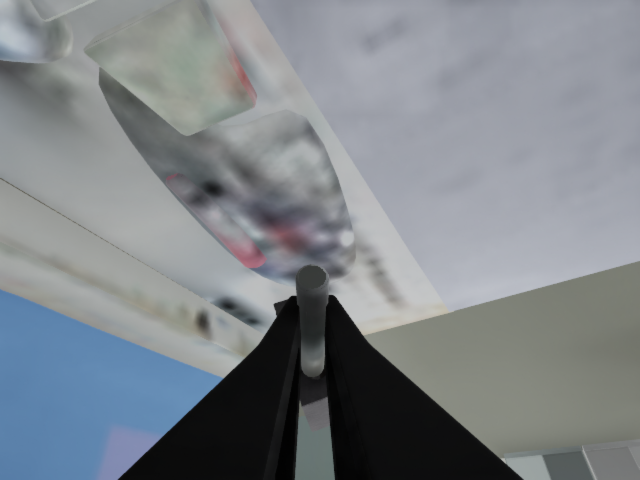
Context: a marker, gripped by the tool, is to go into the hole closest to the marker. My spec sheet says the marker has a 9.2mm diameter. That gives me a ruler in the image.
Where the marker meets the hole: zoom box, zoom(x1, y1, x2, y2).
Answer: zoom(280, 290, 380, 390)
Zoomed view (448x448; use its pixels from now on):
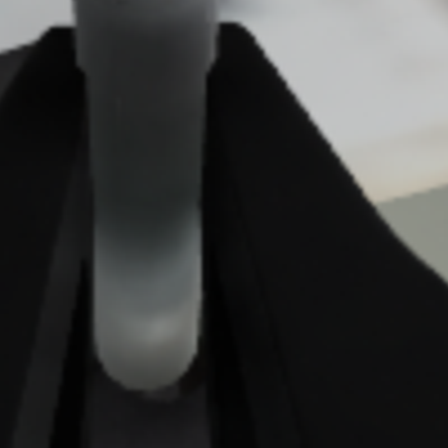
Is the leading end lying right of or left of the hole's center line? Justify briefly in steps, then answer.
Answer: Leading end at (146, 343), hole at (163, 343)
Gap along the axis ≈ 0.6 mm
Pushed straight in, it lands at (146, 345)
Its miss has a component of 17.2 px left
Scale that way ≈ 11.11 px/mm
Offset = 17.2 / 11.11 = 1.5 mm
So: left
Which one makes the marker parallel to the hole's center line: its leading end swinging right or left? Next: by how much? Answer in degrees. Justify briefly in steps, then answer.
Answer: Leading end at (146, 343)
50 mm back along its center line: (145, 68)
If it were straight, that would be at (78, 65)
The difference has a component of 64.1 px right
At about 15.15 px/mm, that's 64.1 / 15.15 = 4.2 mm
Its rear end leans asin(4.2 / 50) = 5° that way, so its leading end points left
So: right, 5°
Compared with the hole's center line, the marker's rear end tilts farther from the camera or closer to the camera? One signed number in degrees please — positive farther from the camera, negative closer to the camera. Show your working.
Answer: If it were straight, the marker would be seen about 21° from end-on
It's seen about 20° from end-on
Its rear end leans 21 - 20 = 1° closer to the camera, so its leading end points farther from the camera
So: -1
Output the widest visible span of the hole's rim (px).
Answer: 116 px
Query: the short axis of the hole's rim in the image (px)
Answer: 110 px
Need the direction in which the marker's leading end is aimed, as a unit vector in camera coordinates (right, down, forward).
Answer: [-0.01, 0.64, 0.77]
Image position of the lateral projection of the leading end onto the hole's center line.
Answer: (163, 341)
